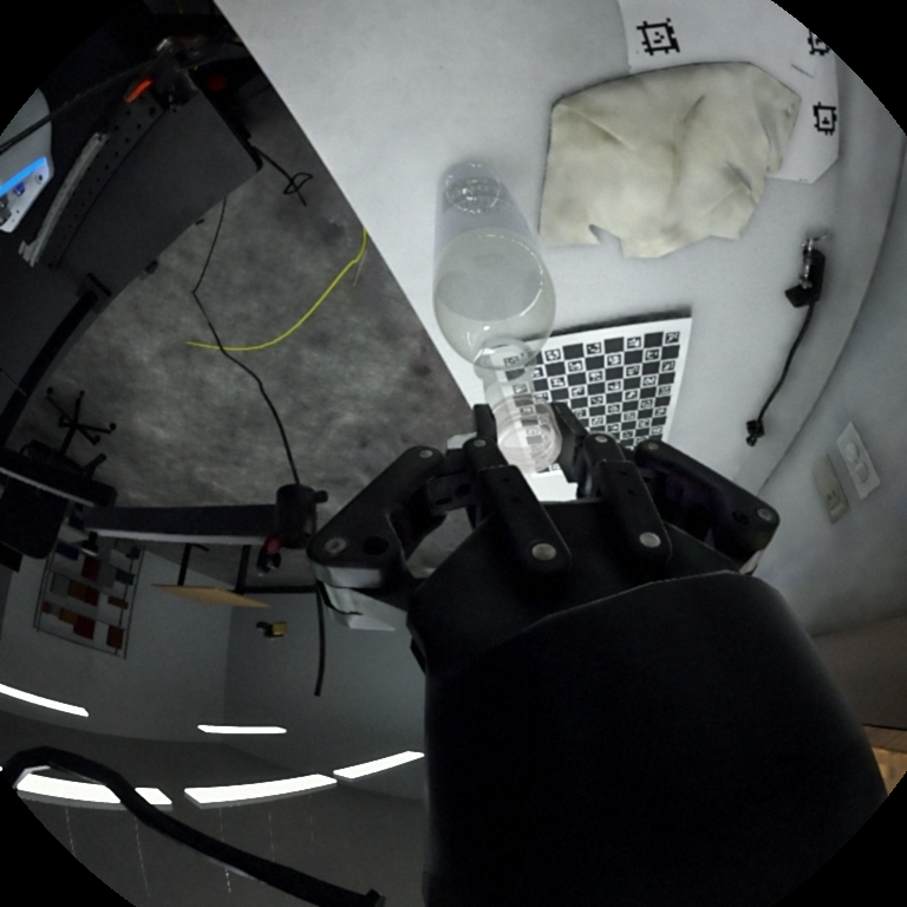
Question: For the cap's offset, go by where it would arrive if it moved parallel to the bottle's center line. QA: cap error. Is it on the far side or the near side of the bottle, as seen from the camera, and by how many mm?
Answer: Far side, 6.1 mm
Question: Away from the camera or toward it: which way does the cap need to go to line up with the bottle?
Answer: toward
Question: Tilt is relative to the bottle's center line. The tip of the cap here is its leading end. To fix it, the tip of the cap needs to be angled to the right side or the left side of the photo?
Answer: It needs to be angled to the right side.
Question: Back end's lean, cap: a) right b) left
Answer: a
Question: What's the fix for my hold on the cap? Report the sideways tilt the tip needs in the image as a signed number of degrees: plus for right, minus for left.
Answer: 4°
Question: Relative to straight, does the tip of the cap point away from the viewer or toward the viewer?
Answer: away
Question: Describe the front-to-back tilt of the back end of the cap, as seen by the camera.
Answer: Leaning toward the camera
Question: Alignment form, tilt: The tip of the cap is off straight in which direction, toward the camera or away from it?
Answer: The tip is off straight by 15° away from the camera.
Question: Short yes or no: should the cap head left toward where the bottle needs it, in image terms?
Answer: Yes
